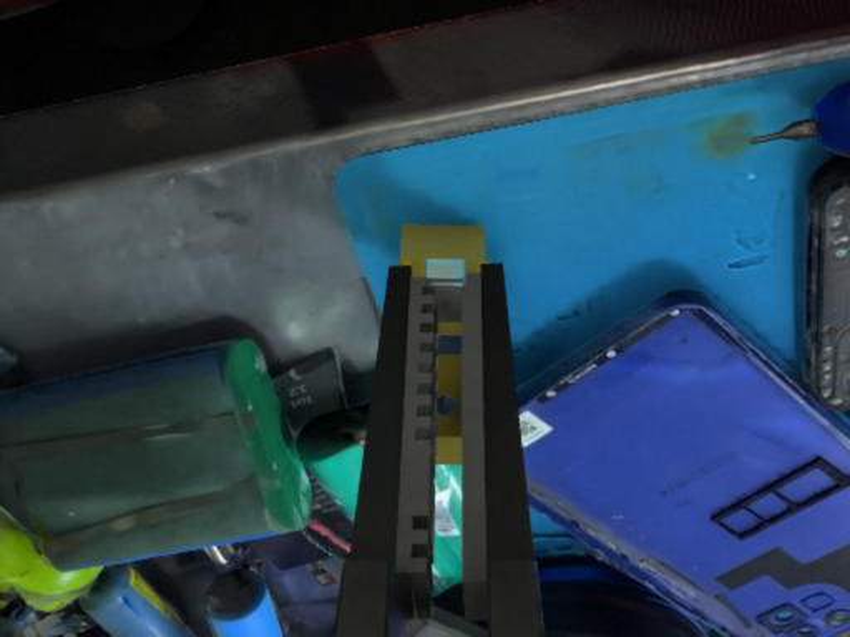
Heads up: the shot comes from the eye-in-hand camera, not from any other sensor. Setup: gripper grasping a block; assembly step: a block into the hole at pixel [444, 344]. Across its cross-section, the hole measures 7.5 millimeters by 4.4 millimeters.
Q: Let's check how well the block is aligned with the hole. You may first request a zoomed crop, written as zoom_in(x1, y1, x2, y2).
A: zoom_in(330, 260, 550, 480)
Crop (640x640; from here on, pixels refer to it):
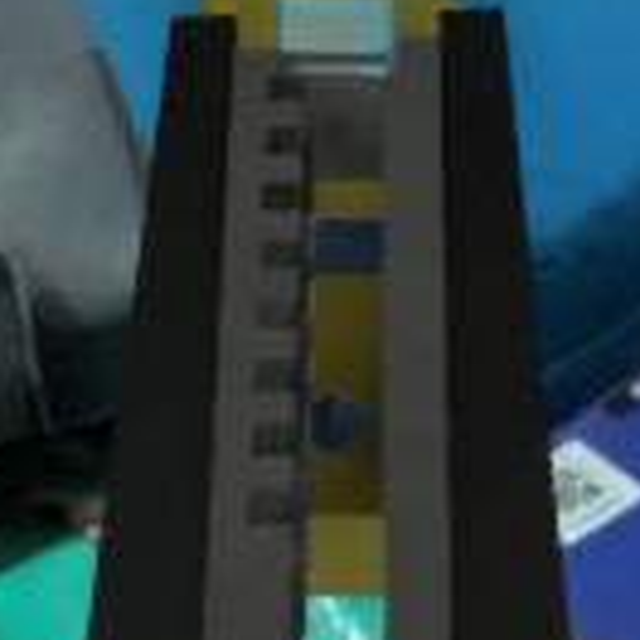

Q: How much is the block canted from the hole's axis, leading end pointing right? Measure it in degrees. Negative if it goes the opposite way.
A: 1

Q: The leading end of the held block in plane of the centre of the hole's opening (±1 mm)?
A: no

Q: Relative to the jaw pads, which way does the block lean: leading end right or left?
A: left
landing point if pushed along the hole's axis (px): (333, 356)
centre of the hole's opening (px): (334, 246)
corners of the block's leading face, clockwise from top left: (288, 131), (400, 133), (400, 186), (287, 184)
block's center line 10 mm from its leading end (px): (347, 52)

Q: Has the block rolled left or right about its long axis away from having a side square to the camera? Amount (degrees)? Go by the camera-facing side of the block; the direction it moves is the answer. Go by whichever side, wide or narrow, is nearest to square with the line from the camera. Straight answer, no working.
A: 1° right
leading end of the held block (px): (344, 158)

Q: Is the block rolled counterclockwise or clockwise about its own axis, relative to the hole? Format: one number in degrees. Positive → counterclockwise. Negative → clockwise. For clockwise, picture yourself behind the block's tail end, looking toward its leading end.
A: 0
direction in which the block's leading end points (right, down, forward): [0.00, 0.57, 0.82]

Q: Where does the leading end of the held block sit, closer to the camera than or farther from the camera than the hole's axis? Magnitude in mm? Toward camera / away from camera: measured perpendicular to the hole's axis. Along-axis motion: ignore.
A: 8.4 mm closer
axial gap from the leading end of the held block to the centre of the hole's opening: 21.9 mm
